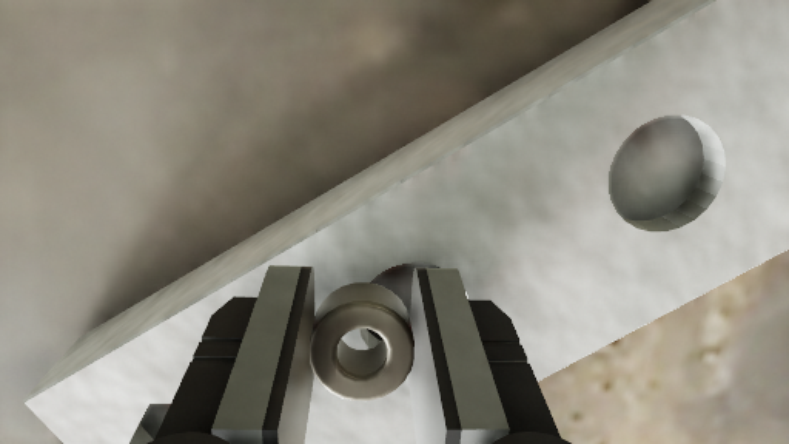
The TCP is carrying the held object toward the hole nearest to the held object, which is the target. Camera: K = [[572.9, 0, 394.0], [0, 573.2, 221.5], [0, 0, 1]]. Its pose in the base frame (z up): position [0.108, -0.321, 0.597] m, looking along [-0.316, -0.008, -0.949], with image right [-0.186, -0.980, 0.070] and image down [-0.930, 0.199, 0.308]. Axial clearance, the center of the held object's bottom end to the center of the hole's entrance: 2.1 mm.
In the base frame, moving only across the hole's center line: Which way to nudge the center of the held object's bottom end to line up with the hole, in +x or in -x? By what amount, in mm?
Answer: -x, 1 mm

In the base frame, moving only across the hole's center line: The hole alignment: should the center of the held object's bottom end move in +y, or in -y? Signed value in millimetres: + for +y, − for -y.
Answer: -9

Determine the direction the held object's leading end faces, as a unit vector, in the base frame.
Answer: [-0.11, 0.00, -0.99]
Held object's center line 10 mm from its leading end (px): (362, 351)
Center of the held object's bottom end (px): (362, 327)
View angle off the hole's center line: 28°

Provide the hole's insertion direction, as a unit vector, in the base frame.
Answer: [0.00, 0.00, -1.00]
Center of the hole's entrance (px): (413, 315)
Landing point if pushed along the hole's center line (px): (362, 321)
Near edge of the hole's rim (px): (407, 262)
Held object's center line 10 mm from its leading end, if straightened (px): (363, 357)

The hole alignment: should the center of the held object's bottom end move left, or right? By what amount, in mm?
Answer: Right, 9 mm

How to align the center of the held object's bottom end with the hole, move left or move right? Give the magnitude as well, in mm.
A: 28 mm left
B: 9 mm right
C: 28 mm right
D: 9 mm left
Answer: B
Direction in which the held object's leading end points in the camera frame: [-0.05, -0.21, 0.98]
